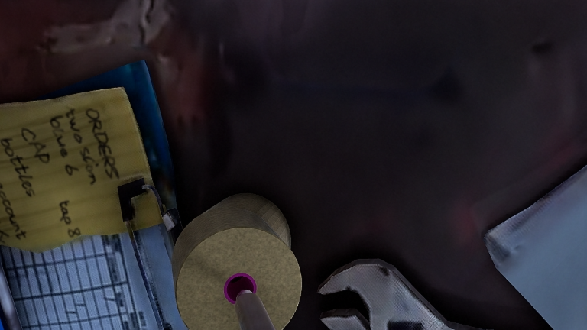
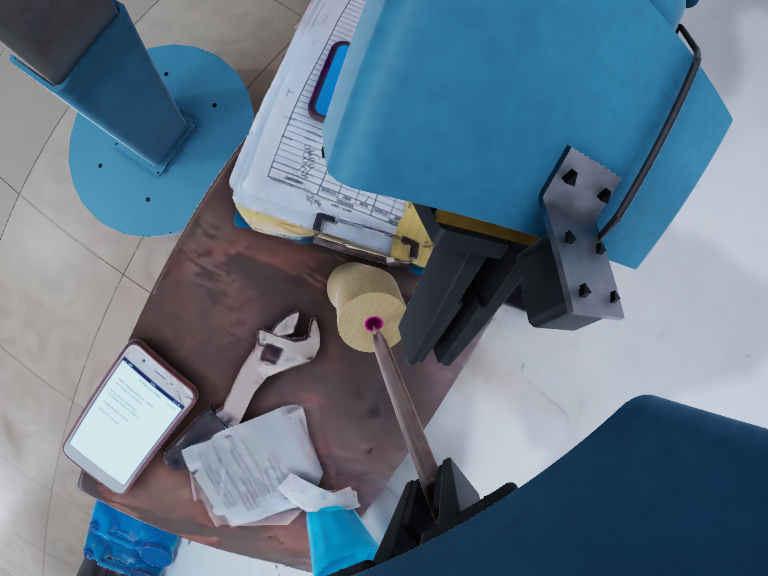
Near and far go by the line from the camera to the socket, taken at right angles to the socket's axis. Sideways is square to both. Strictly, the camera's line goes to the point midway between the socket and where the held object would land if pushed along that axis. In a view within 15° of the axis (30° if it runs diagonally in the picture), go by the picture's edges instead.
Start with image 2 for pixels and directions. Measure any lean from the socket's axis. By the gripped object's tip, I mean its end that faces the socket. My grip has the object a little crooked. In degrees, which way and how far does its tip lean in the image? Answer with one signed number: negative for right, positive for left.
4°
